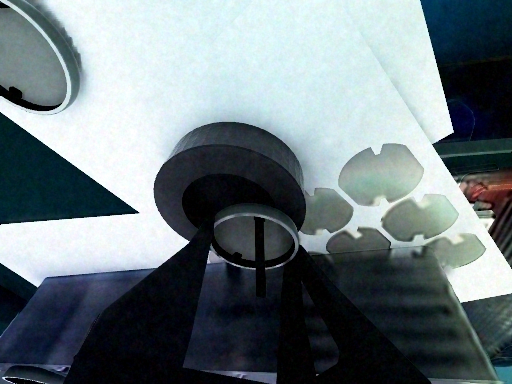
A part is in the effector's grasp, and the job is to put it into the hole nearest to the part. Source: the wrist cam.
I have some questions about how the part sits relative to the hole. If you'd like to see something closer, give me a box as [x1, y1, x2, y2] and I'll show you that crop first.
[170, 110, 400, 340]
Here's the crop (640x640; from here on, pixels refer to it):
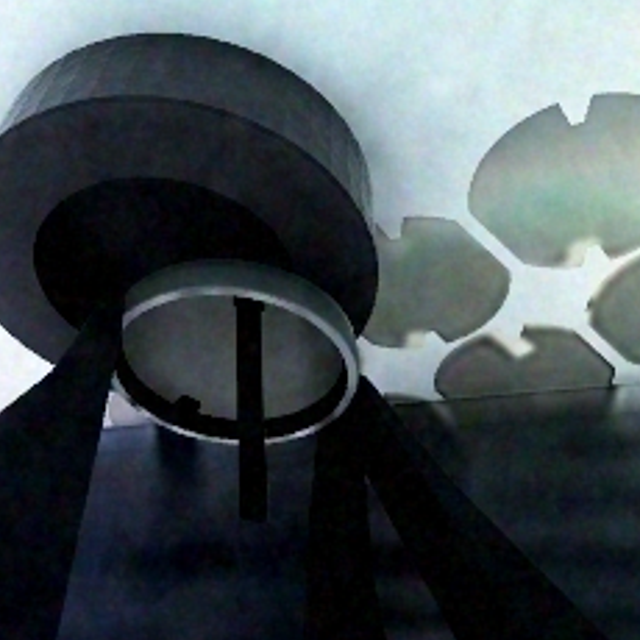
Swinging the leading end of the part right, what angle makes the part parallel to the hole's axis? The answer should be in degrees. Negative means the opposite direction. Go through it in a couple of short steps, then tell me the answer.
Leading end at (234, 338)
30 mm back along its center line: (215, 480)
If it were straight, that would be at (215, 479)
The difference has a component of 0.2 px right
At about 6.09 px/mm, that's 0.2 / 6.09 = 0.0 mm
Its back end leans asin(0.0 / 30) = 0° that way
=> 0
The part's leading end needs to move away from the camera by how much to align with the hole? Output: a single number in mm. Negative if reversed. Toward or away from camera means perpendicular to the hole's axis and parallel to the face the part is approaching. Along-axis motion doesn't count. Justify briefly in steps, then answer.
Leading end at (234, 338), hole at (164, 282)
Gap along the axis ≈ 2.7 mm
Pushed straight in, it lands at (235, 327)
Its miss has a component of 31.4 px away from the camera
Scale that way ≈ 3.44 px/mm
Offset = 31.4 / 3.44 = 9.1 mm
=> -9.1
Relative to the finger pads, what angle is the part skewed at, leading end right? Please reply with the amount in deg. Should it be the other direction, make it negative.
2
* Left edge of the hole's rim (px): (33, 258)
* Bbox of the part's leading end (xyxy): [118, 253, 351, 405]
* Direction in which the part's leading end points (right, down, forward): [0.10, -0.66, 0.74]
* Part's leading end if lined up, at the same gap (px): (161, 292)
